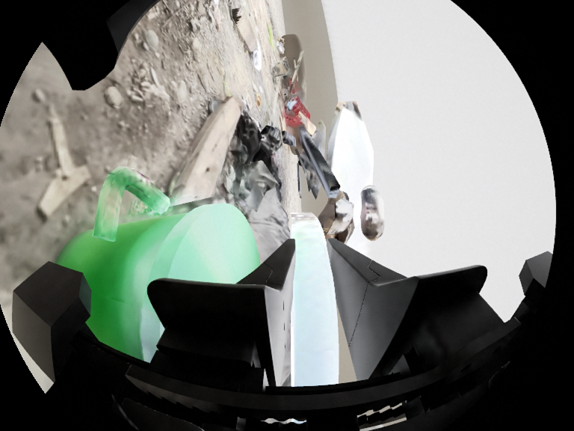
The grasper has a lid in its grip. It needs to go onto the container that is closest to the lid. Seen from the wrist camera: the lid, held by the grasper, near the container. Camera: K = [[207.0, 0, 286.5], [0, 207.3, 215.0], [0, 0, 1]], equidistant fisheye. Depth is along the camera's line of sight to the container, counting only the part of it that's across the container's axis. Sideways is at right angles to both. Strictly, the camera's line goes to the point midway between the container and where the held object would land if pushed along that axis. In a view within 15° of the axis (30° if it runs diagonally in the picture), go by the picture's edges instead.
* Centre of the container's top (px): (237, 320)
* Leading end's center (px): (291, 332)
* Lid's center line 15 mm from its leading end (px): (308, 332)
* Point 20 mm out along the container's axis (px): (260, 322)
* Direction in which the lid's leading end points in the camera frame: [-1.00, 0.01, 0.01]
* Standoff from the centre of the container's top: 43.1 mm
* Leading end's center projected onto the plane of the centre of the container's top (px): (245, 330)
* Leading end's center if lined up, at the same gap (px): (288, 322)
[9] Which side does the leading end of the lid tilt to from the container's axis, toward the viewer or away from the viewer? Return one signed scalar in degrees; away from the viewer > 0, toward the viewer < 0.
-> -6.6
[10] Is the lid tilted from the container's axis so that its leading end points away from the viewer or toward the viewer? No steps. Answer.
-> Toward
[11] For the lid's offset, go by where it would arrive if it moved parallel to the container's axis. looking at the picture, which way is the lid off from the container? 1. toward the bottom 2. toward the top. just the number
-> 1
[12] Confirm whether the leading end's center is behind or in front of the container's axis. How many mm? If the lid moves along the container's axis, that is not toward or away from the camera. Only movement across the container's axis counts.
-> Can't tell exactly from this view: probably between 20.0 mm behind and 31.0 mm behind. A closer look or another angle would help.
